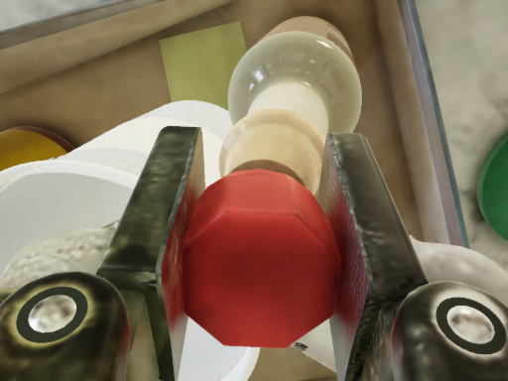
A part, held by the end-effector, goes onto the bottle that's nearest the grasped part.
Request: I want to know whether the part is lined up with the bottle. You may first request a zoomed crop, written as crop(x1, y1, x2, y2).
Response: crop(170, 130, 400, 360)
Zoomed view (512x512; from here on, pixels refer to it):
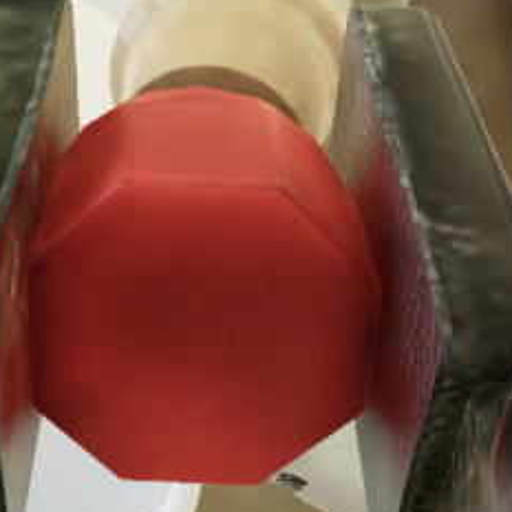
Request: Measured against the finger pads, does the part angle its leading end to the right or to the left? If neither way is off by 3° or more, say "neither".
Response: neither
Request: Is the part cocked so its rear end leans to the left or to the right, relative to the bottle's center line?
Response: right
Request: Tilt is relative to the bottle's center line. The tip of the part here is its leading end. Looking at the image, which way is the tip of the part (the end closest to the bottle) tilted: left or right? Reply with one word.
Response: left
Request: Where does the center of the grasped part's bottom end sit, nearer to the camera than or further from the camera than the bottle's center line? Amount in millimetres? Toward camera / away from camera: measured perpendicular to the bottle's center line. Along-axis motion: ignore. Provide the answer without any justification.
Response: 0.0 mm
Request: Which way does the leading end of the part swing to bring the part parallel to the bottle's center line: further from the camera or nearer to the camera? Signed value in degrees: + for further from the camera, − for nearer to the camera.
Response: -3
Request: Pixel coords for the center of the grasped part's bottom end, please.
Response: (195, 231)
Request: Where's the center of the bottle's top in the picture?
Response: (208, 158)
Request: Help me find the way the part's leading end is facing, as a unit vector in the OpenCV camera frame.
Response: [0.01, -0.40, 0.92]
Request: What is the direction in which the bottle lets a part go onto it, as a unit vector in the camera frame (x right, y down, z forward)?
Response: [0.15, -0.41, 0.90]
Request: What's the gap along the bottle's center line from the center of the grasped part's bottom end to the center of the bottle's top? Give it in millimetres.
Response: 12.6 mm
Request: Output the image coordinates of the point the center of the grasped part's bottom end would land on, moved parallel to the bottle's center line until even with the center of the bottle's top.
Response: (215, 160)
